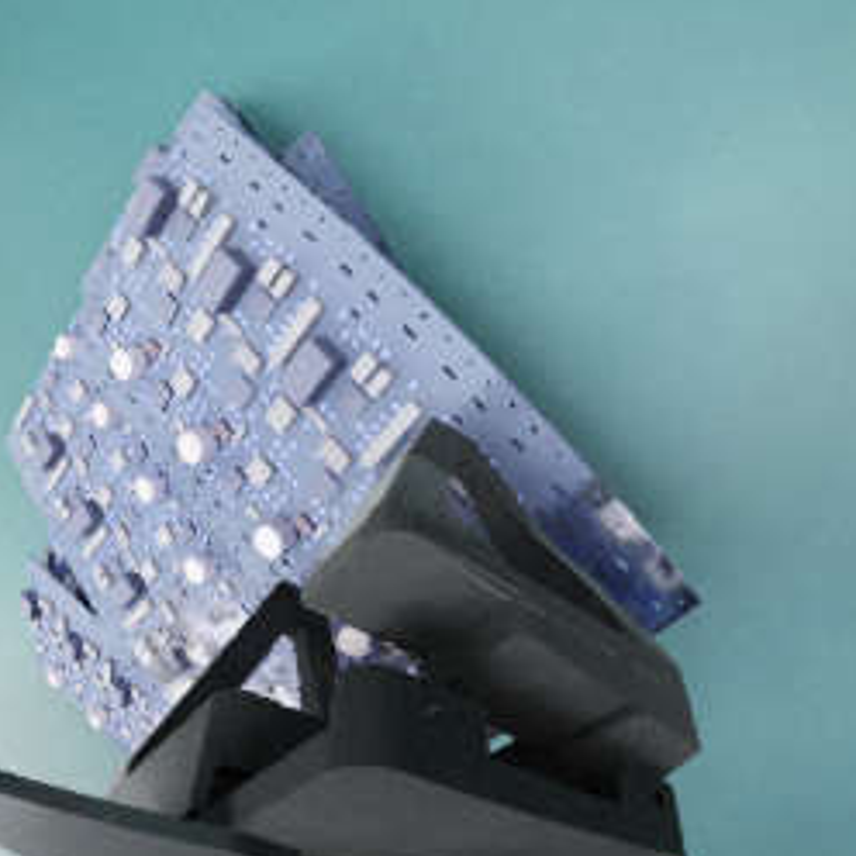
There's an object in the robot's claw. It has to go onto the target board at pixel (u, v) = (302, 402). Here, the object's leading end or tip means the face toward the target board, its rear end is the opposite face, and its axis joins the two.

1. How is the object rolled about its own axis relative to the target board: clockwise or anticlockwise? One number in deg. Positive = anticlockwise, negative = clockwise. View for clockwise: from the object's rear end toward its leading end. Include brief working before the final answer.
Across its leading end, its midline runs from (132, 239) to (547, 704)
Matched to the target board, that would run from (136, 232) to (539, 708)
So it's rolled about 2° anticlockwise
So: 2
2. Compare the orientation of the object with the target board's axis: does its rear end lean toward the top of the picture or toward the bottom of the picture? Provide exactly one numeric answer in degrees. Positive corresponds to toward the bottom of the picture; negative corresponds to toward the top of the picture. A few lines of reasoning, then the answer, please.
Leading end at (320, 445)
10 mm back along its center line: (299, 453)
If it were straight, that would be at (300, 454)
The difference has a component of 1.2 px toward the top of the picture
At about 3.79 px/mm, that's 1.2 / 3.79 = 0.3 mm
Its rear end leans asin(0.3 / 10) = 2° that way, so its leading end points toward the bottom of the picture
So: -2
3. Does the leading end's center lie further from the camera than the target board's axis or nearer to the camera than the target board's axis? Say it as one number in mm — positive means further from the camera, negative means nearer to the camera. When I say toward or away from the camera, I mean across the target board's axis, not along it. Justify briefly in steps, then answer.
Leading end at (320, 445), target board at (302, 402)
Gap along the axis ≈ 17.3 mm
Pushed straight on, it lands at (351, 431)
Its miss has a component of 34.9 px nearer to the camera
Scale that way ≈ 2.75 px/mm
Offset = 34.9 / 2.75 = 12.7 mm
So: -12.7
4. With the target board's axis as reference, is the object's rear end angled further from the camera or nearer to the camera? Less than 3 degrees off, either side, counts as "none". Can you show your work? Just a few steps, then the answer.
If it were straight, the object would be seen about 36° from end-on
It's seen about 36° from end-on
Its rear end leans 36 - 36 = 0°
So: none
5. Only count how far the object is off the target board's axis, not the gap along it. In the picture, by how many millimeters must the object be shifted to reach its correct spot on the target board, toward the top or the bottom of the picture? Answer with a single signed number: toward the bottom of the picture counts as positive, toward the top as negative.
-13.4 mm
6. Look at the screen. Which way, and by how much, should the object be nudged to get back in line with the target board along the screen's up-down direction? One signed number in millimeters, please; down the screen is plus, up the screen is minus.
-13.4 mm
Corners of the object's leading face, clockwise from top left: (206, 103), (701, 600), (426, 774), (78, 355)
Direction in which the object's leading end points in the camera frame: [0.54, -0.30, 0.79]
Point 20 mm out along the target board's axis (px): (263, 416)
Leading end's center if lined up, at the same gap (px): (268, 414)
